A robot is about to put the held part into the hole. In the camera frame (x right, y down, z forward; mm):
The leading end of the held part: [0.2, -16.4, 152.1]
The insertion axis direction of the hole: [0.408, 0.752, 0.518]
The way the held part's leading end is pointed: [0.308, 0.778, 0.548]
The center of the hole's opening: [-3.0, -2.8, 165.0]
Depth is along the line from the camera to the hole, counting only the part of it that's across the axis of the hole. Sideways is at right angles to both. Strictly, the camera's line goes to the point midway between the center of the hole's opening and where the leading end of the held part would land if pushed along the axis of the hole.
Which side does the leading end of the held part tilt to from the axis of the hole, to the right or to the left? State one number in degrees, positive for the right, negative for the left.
-6

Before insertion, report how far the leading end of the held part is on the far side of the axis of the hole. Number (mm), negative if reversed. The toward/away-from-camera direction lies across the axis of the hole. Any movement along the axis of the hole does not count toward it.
-5.4

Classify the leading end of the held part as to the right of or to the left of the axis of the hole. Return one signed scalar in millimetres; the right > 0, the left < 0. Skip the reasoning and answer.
9.5

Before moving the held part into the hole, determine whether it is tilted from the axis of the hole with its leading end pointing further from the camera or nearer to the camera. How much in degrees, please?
2° further
